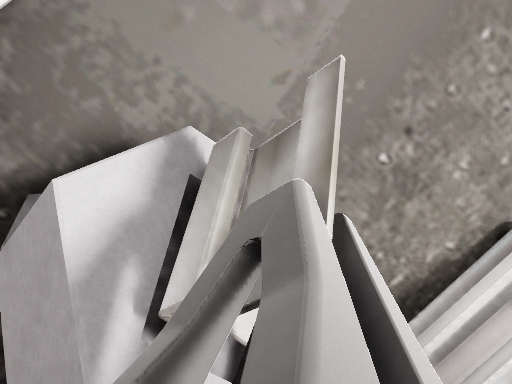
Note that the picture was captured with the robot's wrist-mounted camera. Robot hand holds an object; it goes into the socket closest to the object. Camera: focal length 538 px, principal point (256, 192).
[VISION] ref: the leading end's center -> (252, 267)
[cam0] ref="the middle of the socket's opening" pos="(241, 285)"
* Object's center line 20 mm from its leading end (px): (307, 241)
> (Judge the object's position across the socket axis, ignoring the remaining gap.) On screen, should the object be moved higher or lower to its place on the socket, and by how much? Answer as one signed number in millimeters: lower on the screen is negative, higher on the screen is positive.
-2 mm
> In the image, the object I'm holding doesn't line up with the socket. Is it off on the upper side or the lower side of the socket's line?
upper
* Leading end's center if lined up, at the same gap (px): (255, 275)
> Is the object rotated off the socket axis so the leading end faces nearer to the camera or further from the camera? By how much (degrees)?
1° nearer
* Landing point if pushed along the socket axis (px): (238, 277)
